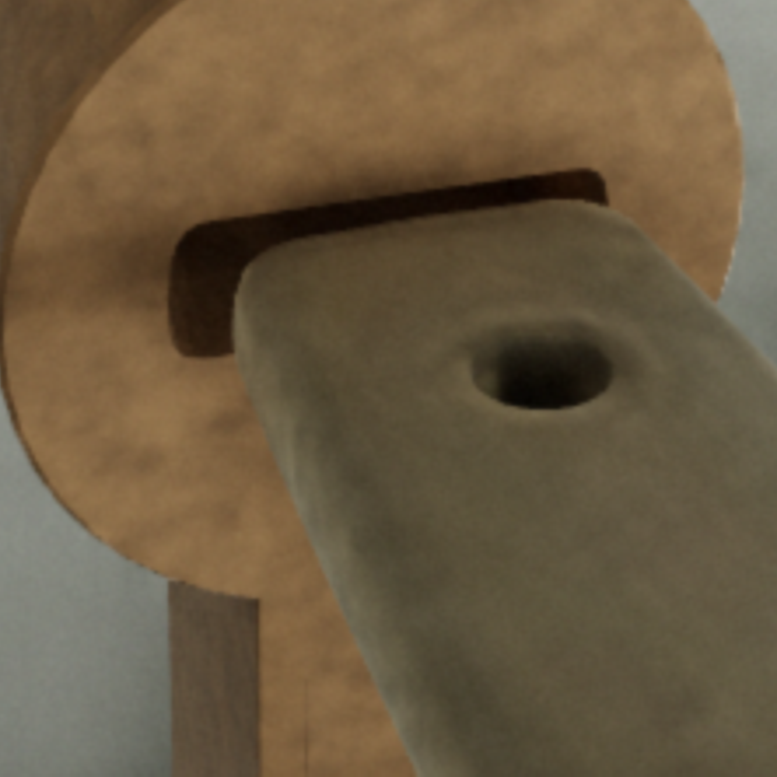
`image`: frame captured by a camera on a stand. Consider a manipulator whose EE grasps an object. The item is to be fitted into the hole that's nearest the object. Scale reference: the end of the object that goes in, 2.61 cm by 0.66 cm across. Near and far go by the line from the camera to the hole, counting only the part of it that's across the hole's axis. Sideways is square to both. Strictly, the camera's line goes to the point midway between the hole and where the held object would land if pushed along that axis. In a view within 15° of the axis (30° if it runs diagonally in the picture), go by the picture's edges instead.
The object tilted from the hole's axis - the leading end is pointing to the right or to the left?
left
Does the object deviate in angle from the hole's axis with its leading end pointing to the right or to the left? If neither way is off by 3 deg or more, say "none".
left
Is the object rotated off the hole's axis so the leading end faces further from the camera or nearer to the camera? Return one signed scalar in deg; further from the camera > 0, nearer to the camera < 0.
8
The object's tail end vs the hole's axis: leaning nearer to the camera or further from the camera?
nearer
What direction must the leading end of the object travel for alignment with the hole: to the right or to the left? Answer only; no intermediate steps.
left
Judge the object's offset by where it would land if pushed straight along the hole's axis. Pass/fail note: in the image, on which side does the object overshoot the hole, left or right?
Right
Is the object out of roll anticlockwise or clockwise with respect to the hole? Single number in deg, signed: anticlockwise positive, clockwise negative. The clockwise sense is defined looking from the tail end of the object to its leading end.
0
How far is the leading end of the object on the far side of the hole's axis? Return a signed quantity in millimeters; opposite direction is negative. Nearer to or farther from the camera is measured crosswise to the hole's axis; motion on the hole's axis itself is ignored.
-2.4
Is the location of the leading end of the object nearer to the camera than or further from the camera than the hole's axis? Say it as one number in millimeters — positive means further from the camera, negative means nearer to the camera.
-2.4
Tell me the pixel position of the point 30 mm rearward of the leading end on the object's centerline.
(618, 539)
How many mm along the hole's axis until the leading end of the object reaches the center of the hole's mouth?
3.7 mm
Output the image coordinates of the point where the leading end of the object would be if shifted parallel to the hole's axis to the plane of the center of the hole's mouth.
(401, 222)
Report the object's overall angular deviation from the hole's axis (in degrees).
9 deg
